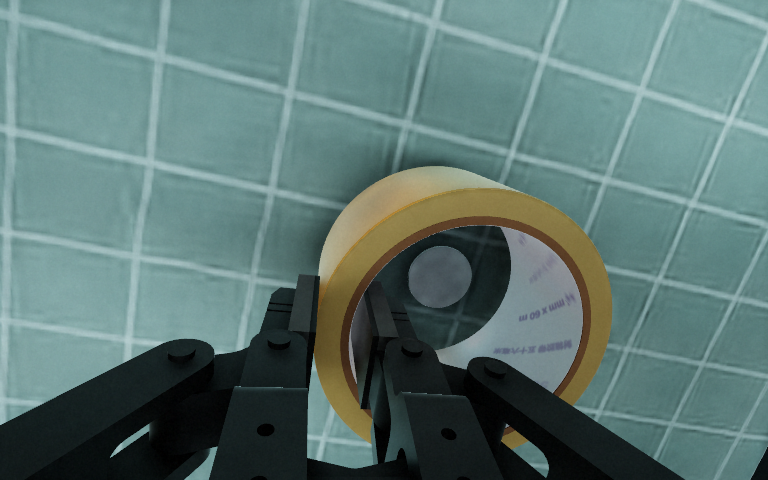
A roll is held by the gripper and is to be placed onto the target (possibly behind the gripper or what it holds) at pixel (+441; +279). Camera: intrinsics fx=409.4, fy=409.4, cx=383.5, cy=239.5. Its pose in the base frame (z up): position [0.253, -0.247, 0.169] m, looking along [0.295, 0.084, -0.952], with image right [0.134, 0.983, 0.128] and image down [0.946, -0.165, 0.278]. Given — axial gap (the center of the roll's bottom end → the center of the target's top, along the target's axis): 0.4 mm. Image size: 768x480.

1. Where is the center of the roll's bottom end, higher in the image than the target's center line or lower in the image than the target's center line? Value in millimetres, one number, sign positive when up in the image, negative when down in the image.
2.2
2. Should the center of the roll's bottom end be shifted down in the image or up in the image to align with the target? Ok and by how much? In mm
down, 2.2 mm
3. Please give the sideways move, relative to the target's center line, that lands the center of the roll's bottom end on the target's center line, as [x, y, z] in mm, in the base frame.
[2.9, 5.4, 0.0]
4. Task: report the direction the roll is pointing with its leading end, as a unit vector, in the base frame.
[-0.01, 0.01, -1.00]
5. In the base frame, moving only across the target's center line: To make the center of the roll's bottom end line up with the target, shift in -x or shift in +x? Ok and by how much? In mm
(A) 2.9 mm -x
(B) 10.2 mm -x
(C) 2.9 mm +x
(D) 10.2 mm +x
C
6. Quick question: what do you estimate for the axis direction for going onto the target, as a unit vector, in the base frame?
[0.00, 0.00, -1.00]
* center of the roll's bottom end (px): (429, 276)
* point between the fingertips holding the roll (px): (336, 314)
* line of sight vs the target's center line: 27°
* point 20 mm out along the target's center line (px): (455, 298)
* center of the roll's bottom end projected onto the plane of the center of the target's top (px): (428, 275)
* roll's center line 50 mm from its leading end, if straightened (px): (466, 333)
